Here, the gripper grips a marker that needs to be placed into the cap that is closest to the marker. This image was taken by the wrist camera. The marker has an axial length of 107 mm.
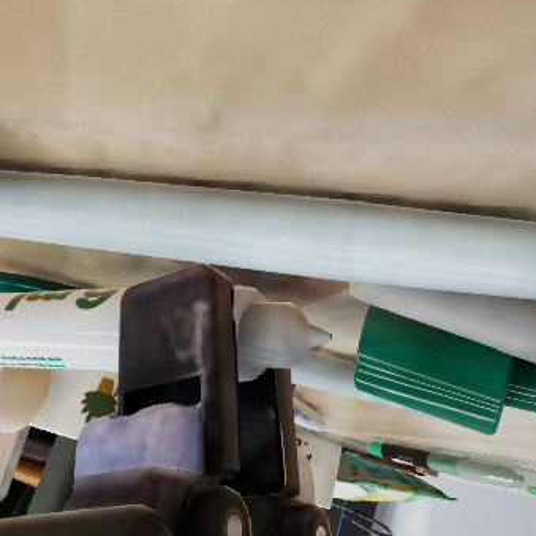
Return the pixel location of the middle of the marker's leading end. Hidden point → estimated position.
(331, 336)
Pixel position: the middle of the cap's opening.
(365, 343)
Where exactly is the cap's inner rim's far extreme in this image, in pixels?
(371, 344)
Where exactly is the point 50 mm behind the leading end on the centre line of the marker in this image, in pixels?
(113, 332)
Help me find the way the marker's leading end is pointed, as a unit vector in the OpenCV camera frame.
[0.82, -0.03, -0.57]
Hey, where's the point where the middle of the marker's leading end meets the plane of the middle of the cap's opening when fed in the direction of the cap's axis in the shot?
(366, 344)
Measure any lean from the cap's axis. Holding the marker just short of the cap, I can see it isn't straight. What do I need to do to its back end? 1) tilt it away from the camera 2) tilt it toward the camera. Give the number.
2
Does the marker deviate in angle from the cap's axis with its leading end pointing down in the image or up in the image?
Up
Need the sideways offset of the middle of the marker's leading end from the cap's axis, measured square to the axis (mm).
0.2 mm
